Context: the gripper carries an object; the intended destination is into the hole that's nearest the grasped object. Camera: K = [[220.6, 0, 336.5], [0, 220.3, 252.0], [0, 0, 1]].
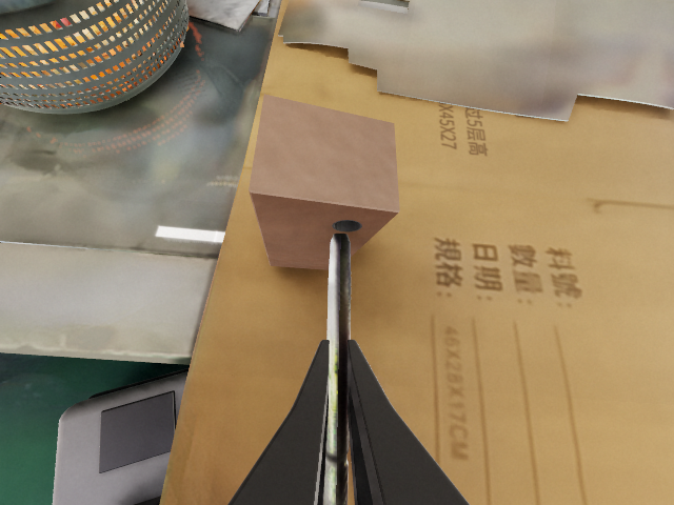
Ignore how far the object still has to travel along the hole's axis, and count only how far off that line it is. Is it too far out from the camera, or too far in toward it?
Too far out from the camera, 4.3 mm.
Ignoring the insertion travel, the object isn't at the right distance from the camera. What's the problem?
It's too far from the camera.
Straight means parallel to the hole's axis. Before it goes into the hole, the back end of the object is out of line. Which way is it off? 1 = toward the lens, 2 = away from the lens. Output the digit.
2
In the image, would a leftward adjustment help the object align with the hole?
No
